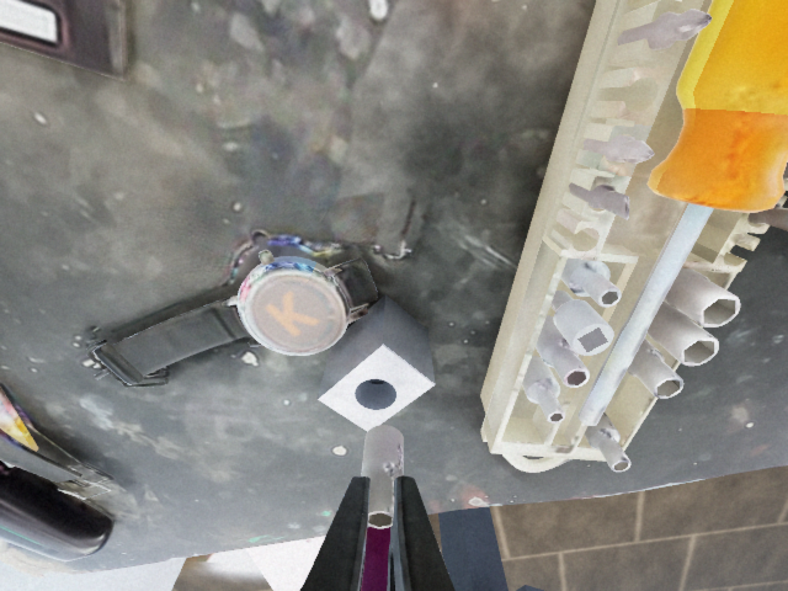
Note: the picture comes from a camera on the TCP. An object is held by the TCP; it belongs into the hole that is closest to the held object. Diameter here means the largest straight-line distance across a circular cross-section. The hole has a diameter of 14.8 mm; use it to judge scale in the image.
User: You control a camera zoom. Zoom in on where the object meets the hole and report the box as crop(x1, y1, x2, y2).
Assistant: crop(260, 340, 510, 590)
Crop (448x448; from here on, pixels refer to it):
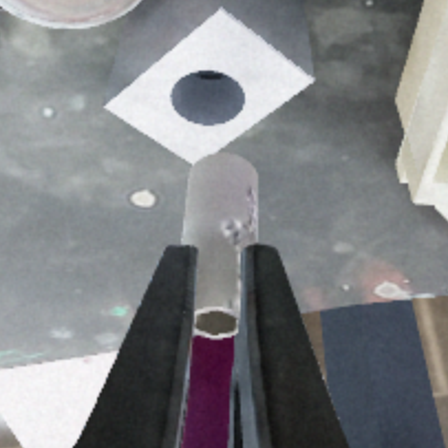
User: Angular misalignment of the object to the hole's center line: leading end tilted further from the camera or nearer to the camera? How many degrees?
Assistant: 0.1° further
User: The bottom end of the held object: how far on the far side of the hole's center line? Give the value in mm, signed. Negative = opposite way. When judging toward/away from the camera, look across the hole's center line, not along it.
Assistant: 2.0
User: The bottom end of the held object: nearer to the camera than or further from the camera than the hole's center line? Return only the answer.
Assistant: further
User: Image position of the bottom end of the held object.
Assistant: x=223, y=174
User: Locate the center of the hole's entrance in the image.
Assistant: x=207, y=98
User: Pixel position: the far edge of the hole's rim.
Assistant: x=206, y=125
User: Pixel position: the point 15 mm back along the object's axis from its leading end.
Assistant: x=219, y=255
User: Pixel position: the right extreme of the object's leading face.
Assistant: x=257, y=176
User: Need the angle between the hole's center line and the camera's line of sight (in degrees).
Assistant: 45.0
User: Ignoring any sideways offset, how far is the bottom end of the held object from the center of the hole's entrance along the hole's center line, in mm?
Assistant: 16.0 mm
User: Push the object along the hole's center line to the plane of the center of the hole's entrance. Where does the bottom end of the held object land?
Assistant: x=225, y=106
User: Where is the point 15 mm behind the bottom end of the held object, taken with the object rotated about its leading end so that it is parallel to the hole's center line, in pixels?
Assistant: x=220, y=256
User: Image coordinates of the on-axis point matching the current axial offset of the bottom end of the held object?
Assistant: x=202, y=166
